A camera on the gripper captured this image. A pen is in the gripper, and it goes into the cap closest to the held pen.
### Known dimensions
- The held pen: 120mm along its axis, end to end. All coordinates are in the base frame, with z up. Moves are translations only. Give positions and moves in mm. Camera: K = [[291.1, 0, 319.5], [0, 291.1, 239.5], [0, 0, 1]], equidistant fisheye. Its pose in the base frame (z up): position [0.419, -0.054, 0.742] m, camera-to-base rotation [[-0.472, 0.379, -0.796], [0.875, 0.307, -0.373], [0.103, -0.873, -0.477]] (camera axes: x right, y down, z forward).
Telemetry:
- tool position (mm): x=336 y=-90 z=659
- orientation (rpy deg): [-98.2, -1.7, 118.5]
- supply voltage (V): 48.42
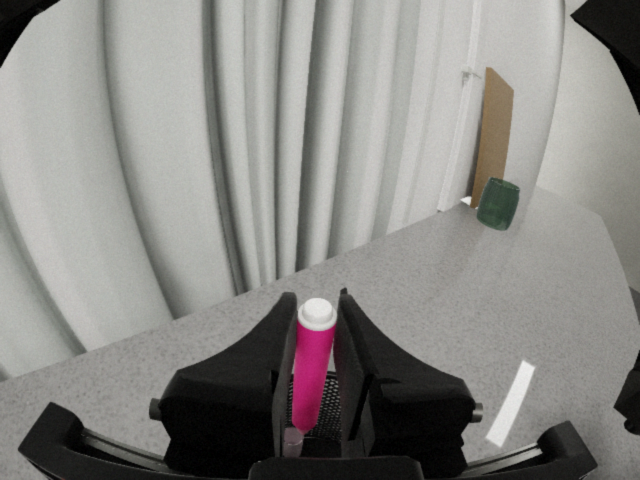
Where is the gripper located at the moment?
x=336 y=-90 z=659
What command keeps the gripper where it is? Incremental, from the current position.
x=0 y=0 z=0
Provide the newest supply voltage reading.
48.42 V
